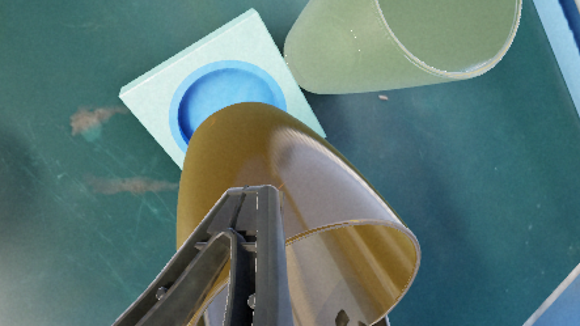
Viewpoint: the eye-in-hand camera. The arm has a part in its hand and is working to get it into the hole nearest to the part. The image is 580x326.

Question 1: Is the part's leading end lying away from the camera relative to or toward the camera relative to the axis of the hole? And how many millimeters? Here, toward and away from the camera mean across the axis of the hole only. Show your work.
Leading end at [243, 147], hole at [230, 117]
Gap along the axis ≈ 61.8 mm
Pushed straight in, it lands at [224, 101]
Its miss has a component of 17.9 px toward the camera
Scale that way ≈ 1.65 px/mm
Offset = 17.9 / 1.65 = 10.8 mm
Final answer: toward, 10.8 mm
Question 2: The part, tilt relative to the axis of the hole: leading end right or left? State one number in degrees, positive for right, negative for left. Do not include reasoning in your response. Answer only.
-1
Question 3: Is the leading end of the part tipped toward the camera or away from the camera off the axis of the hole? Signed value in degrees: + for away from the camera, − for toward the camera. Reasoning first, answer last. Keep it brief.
If it were straight, the part would be seen about 27° from end-on
It's seen about 40° from end-on
Its rear end leans 40 - 27 = 13° away from the camera, so its leading end points toward the camera
Final answer: -13
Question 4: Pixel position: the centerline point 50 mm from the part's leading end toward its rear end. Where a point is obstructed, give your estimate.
[281, 233]
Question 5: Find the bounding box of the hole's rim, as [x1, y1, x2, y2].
[177, 68, 279, 162]
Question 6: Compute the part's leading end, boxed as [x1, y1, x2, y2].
[186, 99, 295, 189]
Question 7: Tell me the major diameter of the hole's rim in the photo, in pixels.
103 px
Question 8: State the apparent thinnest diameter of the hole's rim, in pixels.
94 px
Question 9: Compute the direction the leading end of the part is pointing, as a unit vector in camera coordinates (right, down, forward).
[-0.38, -0.59, 0.71]
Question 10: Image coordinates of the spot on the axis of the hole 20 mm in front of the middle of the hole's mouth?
[236, 131]
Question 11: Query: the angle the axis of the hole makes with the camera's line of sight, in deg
23°
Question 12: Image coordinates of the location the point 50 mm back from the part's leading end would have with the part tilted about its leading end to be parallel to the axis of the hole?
[269, 212]
